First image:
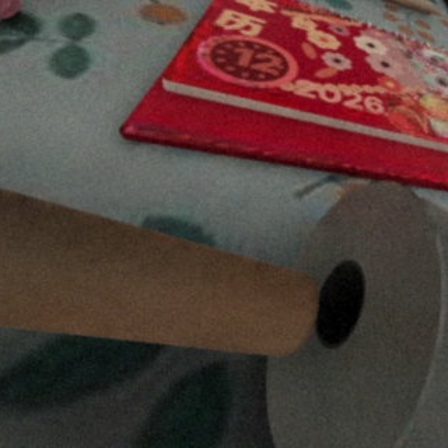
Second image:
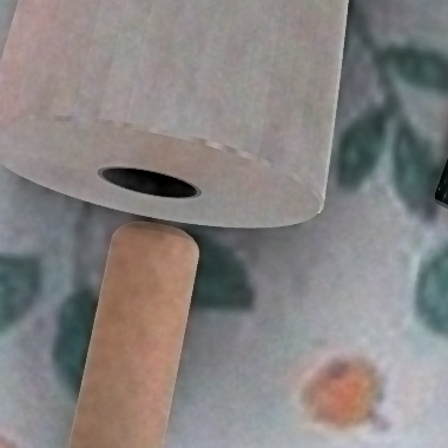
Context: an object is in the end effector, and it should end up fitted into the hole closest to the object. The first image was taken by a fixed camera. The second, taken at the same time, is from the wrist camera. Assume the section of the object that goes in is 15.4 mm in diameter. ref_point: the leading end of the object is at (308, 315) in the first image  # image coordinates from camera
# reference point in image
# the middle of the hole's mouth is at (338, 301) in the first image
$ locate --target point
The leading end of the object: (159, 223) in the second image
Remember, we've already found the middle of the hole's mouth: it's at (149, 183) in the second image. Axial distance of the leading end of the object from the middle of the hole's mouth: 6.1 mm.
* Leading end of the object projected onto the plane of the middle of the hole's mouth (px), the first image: (331, 320)
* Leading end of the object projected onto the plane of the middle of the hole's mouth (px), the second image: (166, 190)
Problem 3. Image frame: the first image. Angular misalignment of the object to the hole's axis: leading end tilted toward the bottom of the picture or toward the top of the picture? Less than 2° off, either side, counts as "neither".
neither
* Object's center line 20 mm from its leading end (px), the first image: (213, 296)
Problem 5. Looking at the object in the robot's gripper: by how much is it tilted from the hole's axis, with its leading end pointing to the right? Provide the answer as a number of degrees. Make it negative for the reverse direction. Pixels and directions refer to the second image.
-1
